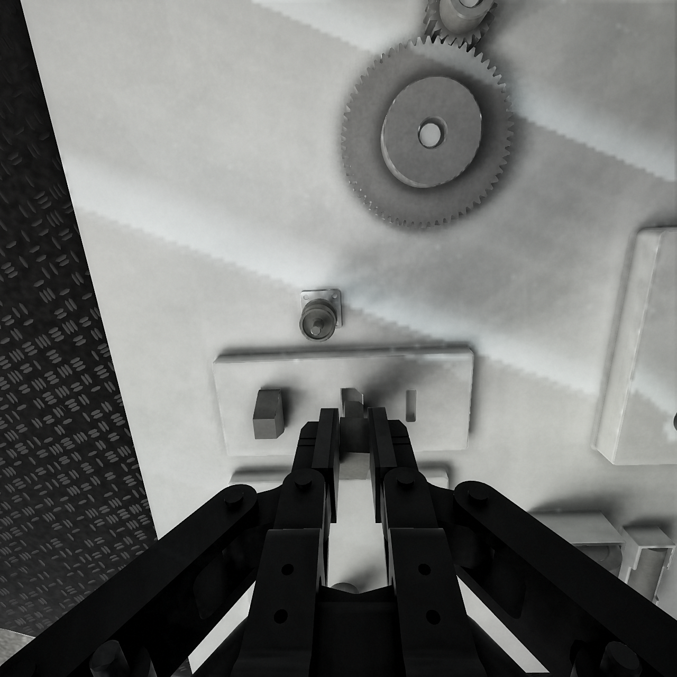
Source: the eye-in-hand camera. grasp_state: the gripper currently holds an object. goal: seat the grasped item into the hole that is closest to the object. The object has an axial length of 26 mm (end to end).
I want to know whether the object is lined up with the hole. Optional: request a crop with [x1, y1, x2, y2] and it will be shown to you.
[300, 370, 440, 510]
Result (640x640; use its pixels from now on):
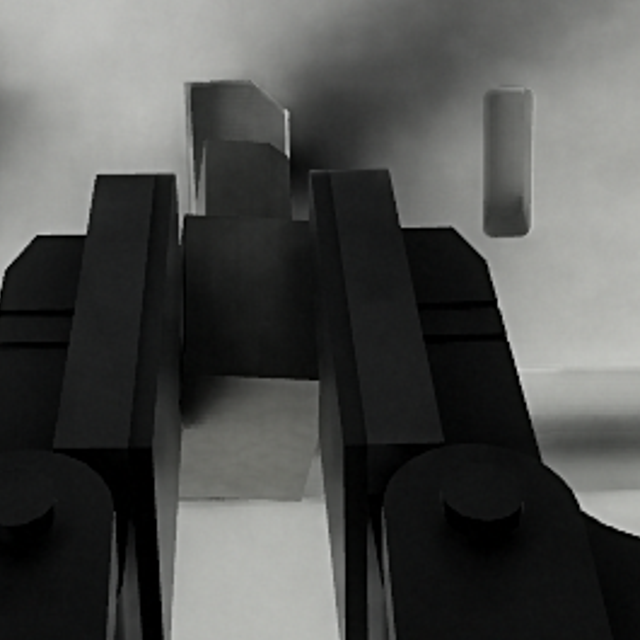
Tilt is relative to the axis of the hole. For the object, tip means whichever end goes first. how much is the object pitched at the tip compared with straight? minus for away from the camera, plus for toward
+24.6°
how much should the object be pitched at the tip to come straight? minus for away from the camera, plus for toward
-24.6°
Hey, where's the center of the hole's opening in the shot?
(239, 165)
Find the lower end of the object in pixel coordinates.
(239, 193)
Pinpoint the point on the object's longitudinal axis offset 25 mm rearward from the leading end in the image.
(244, 432)
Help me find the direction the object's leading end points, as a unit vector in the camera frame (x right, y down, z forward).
[0.01, -0.68, 0.73]
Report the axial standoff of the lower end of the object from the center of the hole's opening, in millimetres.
6.2 mm
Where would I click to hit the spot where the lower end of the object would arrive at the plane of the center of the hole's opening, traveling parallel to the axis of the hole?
(238, 163)
